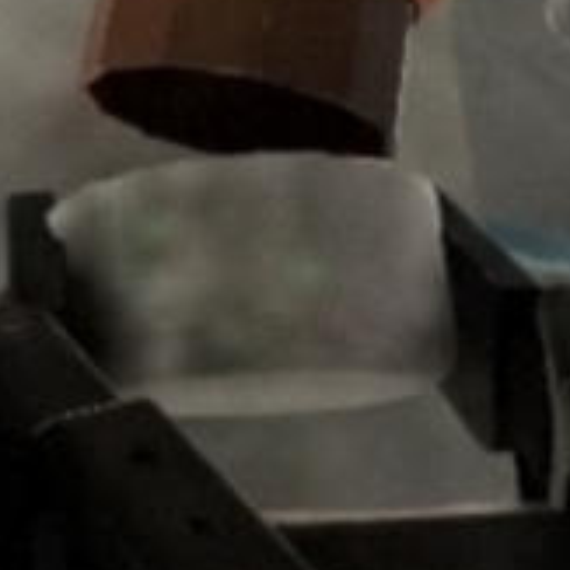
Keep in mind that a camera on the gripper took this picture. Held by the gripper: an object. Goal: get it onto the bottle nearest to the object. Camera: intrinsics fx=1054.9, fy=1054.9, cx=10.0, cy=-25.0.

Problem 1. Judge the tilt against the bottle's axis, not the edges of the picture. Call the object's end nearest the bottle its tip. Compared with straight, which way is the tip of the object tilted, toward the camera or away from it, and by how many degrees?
Away from the camera, 5.8°
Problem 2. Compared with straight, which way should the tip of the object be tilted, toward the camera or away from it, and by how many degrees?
Toward the camera, 5.8°
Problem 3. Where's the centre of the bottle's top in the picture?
[230, 121]
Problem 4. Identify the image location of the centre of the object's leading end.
[234, 215]
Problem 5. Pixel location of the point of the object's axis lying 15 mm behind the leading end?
[248, 324]
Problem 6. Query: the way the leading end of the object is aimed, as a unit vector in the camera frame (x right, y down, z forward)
[-0.02, -0.87, 0.49]
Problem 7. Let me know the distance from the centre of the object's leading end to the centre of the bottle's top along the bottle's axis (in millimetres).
14.2
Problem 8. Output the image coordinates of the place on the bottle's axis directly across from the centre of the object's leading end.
[213, 214]
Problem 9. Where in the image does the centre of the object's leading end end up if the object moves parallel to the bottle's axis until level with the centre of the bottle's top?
[251, 120]
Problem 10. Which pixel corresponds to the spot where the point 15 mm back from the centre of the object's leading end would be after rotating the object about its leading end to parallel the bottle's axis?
[216, 322]
